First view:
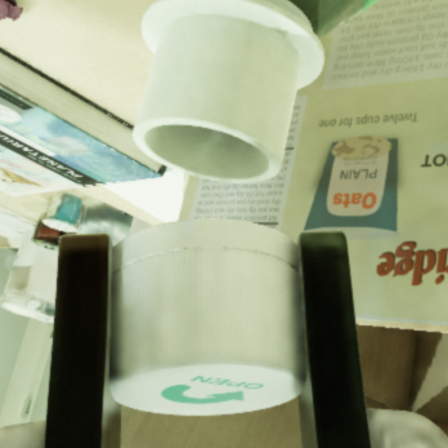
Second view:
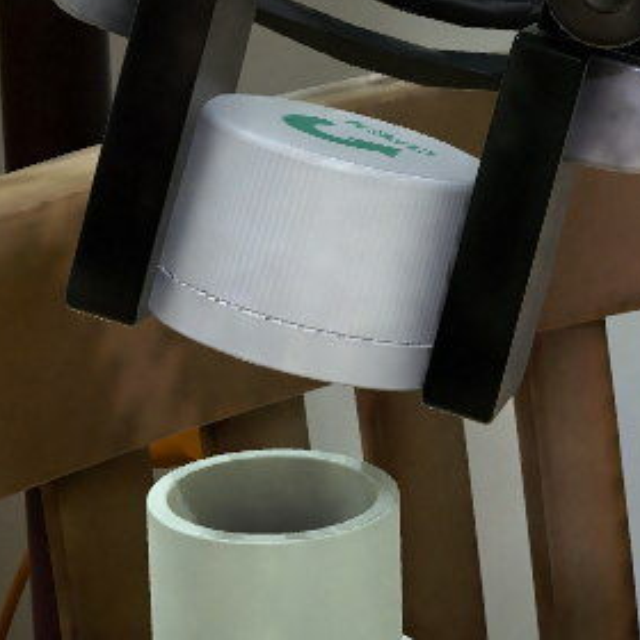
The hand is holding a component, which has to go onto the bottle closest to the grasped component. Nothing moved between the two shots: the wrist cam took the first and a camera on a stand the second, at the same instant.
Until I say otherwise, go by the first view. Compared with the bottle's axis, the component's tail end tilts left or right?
right
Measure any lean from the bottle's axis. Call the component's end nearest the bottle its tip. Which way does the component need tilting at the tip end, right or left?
Right
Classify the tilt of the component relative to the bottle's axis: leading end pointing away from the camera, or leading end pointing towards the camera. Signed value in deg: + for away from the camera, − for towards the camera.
11
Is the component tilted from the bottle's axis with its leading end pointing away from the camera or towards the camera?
away
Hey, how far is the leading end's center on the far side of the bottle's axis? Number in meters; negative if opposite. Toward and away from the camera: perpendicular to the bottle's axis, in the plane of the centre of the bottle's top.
0.0018
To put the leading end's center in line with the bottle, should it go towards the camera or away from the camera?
towards
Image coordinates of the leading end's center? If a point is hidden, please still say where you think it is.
x=204, y=261
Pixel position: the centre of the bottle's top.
x=206, y=153
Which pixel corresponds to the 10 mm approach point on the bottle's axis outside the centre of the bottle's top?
x=192, y=210
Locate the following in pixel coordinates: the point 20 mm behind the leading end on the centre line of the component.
x=207, y=387
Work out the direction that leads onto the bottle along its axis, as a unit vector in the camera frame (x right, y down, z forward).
[0.21, -0.90, 0.37]
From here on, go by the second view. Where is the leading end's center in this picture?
x=297, y=339
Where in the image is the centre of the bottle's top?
x=273, y=493
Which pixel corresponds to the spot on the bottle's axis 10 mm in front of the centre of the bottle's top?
x=269, y=398
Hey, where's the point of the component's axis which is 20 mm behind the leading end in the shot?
x=348, y=143
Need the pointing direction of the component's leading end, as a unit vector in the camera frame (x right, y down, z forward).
[-0.25, 0.95, 0.19]
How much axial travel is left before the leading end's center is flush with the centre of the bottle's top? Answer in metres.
0.0172 m
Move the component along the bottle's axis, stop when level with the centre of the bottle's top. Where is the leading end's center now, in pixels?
x=302, y=502
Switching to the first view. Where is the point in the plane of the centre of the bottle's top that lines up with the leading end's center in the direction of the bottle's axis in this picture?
x=227, y=162
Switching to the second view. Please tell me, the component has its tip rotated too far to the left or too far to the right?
Too far to the left.
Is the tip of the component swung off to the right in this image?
No.
